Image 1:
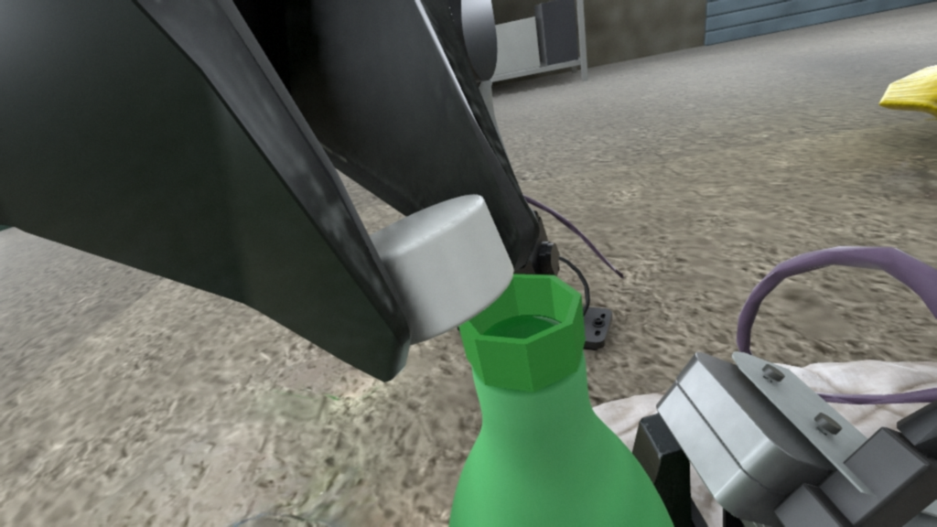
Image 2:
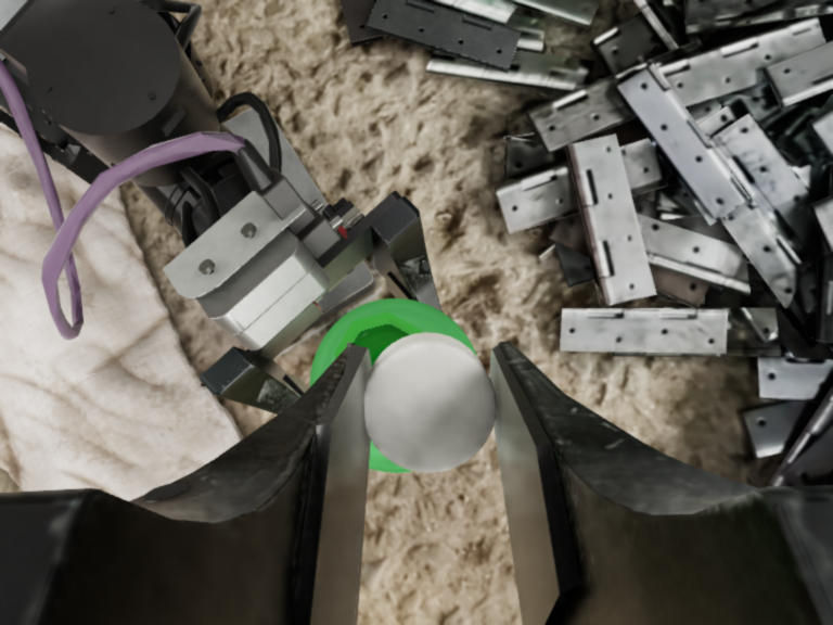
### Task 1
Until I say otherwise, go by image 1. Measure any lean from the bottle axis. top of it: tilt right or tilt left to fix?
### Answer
right
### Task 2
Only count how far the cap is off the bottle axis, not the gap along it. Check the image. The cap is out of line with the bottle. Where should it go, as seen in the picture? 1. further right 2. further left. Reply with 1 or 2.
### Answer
1
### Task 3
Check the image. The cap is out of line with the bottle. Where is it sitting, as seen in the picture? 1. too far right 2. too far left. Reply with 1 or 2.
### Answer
2
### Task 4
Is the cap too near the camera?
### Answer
Yes
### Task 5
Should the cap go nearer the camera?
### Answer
No
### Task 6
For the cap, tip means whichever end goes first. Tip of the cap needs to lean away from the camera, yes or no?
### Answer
Yes
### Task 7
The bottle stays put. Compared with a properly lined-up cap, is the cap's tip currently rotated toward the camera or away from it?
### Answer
The tip is rotated 10° toward the camera.
